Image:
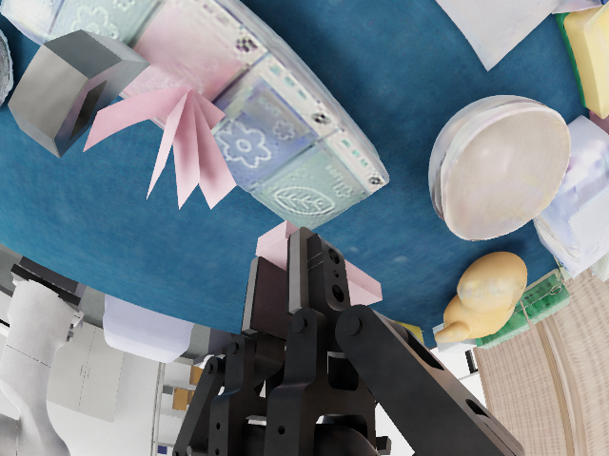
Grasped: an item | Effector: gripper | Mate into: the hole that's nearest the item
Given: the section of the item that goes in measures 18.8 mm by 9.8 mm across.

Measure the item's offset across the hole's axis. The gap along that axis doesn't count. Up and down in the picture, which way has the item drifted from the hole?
Down
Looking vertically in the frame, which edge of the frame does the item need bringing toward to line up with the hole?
The top edge
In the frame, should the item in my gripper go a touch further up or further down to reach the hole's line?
up
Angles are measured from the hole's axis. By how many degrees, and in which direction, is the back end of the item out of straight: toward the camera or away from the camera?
3°, toward the camera
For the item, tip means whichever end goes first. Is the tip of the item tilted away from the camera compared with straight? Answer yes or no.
yes
